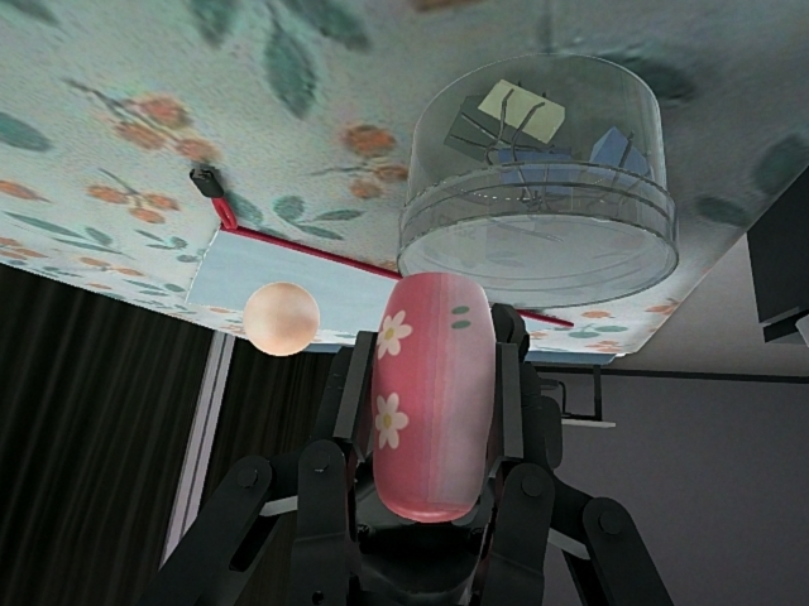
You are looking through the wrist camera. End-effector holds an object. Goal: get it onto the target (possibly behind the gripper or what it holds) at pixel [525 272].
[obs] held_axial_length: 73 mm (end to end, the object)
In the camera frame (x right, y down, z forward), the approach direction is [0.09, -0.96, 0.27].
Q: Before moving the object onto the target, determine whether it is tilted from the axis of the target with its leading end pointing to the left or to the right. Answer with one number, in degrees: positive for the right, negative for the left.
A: -1
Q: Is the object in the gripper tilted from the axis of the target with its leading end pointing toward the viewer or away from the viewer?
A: Away
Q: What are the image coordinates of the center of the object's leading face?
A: [438, 294]
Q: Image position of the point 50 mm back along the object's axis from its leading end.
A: [429, 438]
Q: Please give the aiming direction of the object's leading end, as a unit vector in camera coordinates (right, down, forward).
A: [0.09, -0.91, 0.41]
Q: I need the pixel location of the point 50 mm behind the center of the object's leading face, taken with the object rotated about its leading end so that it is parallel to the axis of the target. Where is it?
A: [428, 439]
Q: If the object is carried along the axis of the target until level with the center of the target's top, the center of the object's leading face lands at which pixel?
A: [440, 267]
